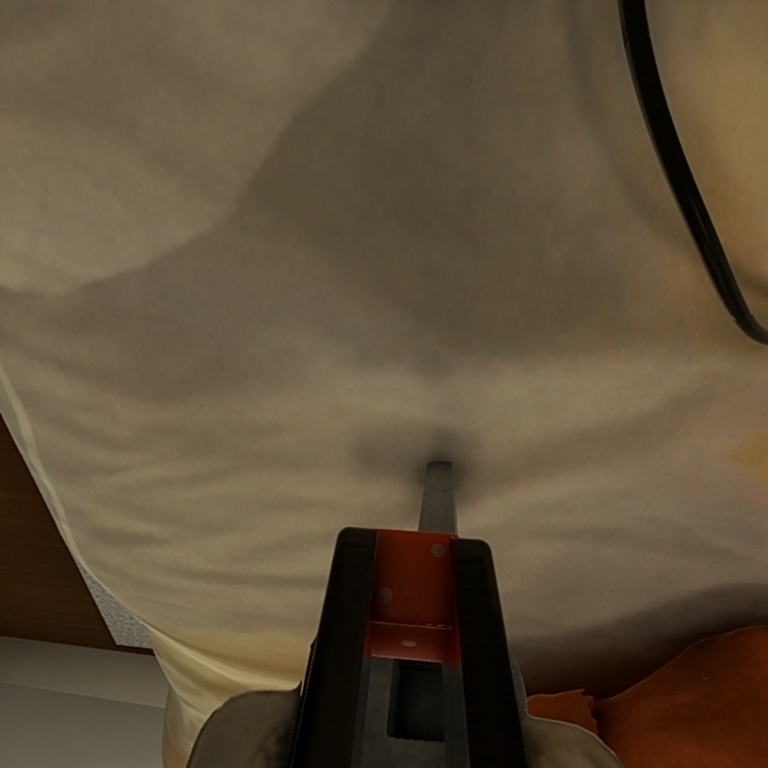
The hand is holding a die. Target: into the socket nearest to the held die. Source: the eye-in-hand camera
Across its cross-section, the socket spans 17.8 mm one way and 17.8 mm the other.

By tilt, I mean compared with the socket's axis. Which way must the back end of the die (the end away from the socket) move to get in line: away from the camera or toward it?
Away from the camera
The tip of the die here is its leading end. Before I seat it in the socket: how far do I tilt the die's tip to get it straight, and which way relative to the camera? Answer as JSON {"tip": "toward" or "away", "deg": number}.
{"tip": "toward", "deg": 9}
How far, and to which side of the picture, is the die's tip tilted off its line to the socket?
8° to the left
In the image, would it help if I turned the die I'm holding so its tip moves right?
Yes
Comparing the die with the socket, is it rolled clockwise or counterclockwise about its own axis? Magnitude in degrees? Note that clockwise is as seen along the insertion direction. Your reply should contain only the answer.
counterclockwise, 2°
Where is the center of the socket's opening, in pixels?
(428, 693)
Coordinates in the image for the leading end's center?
(409, 614)
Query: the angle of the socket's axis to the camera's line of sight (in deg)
23°
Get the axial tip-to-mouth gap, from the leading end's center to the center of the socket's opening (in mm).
33.0 mm
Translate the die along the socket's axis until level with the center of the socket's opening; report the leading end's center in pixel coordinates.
(431, 693)
